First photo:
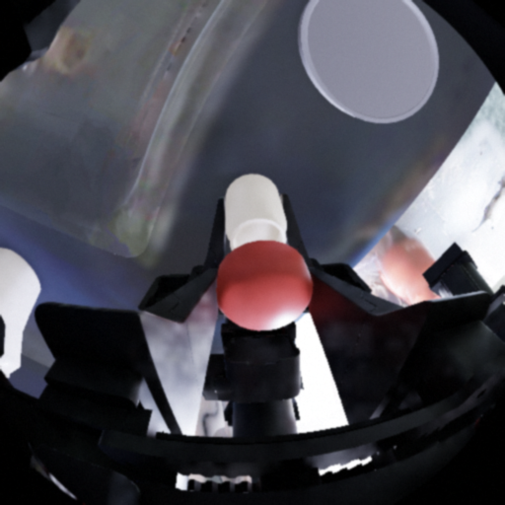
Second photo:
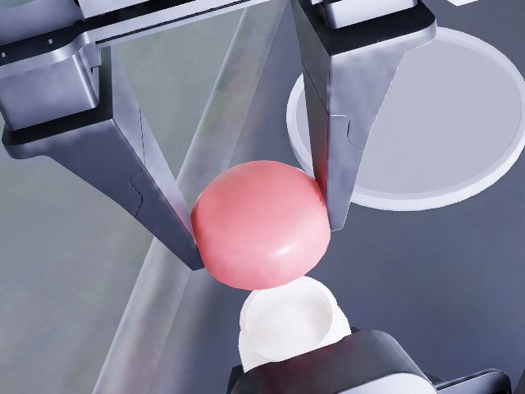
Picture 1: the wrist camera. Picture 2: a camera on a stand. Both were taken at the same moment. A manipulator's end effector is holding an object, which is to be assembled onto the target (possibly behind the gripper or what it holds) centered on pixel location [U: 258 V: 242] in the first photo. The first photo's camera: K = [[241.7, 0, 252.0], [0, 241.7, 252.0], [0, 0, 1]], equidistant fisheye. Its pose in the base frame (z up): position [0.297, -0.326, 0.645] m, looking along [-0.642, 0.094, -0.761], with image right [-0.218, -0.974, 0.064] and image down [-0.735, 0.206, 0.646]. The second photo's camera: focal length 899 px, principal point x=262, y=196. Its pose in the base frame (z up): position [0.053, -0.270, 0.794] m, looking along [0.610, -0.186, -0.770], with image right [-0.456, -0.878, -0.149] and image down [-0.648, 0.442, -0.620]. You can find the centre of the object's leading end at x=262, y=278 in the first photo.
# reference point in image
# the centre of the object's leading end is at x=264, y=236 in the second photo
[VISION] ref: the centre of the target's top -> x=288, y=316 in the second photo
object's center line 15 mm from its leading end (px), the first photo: x=265, y=302
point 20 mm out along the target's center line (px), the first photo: x=261, y=265
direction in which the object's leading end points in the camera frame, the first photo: [-0.06, -0.57, 0.82]
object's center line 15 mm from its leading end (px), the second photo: x=255, y=204
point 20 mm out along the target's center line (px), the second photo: x=281, y=284
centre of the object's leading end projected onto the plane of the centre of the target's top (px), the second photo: x=279, y=299
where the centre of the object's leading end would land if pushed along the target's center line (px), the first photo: x=256, y=232
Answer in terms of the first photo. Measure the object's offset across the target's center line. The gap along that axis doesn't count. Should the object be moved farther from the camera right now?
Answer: Yes
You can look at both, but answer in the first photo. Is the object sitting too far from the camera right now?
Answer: No
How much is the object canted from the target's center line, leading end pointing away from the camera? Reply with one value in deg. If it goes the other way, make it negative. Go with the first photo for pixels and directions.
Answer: +6
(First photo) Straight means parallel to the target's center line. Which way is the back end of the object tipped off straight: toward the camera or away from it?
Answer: The back end is tipped toward the camera.
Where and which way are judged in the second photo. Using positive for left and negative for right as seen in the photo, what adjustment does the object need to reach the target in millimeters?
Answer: -2 mm
